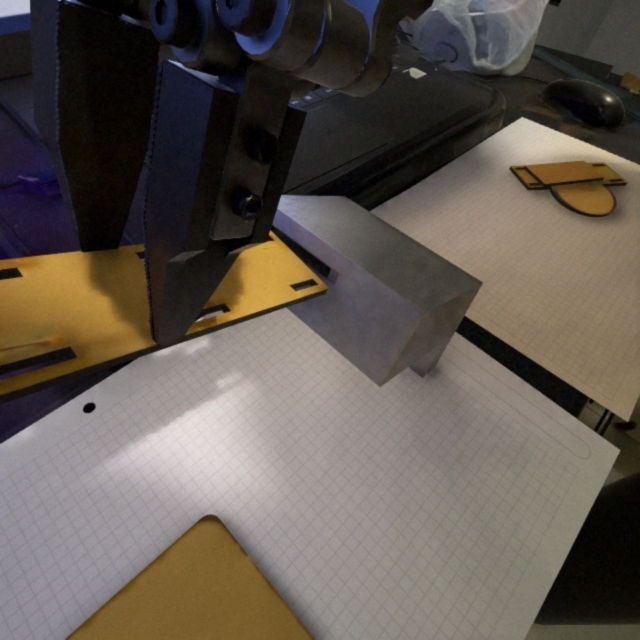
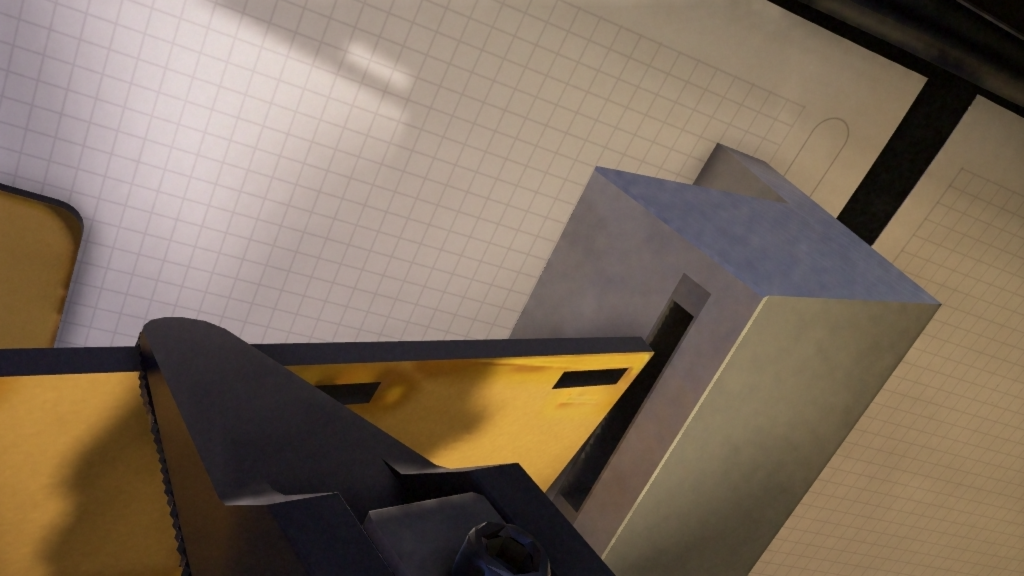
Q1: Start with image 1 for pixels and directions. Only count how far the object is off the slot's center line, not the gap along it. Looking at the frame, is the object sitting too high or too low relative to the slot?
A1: Too low
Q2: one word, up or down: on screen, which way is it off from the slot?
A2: down
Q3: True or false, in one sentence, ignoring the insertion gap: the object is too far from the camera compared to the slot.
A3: False, it is not too far from the camera.
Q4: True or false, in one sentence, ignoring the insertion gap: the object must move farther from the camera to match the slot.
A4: True, it must move farther from the camera.
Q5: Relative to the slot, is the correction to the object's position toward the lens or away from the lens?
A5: Away from the lens
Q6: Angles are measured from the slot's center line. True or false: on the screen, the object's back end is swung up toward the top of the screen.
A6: False
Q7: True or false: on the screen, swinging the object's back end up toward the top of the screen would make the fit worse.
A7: False
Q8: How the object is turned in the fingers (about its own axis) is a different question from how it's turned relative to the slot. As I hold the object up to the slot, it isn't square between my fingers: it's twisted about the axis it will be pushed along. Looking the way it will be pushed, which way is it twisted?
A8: Clockwise
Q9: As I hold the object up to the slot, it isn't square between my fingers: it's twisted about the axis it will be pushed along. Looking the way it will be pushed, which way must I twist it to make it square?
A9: Counterclockwise
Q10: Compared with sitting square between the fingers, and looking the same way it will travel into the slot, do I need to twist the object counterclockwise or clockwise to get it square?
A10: counterclockwise
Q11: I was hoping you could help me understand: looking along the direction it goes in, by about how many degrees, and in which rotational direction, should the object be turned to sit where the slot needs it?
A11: 9° counterclockwise
